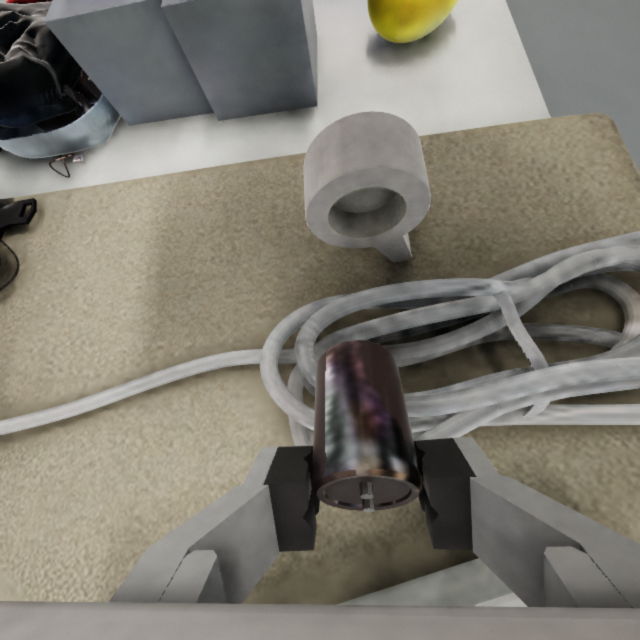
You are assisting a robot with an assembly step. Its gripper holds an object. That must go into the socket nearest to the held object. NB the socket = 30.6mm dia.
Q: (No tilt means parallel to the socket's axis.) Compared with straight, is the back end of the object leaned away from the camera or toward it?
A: Toward the camera
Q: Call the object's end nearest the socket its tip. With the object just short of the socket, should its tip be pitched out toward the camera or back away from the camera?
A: Out toward the camera
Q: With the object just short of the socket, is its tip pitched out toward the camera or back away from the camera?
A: Back away from the camera
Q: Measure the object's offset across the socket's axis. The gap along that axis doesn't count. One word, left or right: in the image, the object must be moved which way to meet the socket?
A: right
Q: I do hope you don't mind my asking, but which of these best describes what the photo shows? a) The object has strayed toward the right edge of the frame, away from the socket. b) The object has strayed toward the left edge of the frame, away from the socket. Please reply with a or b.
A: b
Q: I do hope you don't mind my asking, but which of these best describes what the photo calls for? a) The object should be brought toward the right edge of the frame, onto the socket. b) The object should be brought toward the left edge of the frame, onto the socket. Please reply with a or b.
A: a
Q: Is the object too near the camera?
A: No
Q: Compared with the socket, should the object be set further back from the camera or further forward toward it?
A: Further forward
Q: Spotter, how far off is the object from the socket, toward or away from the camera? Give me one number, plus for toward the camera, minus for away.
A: -2.6 mm
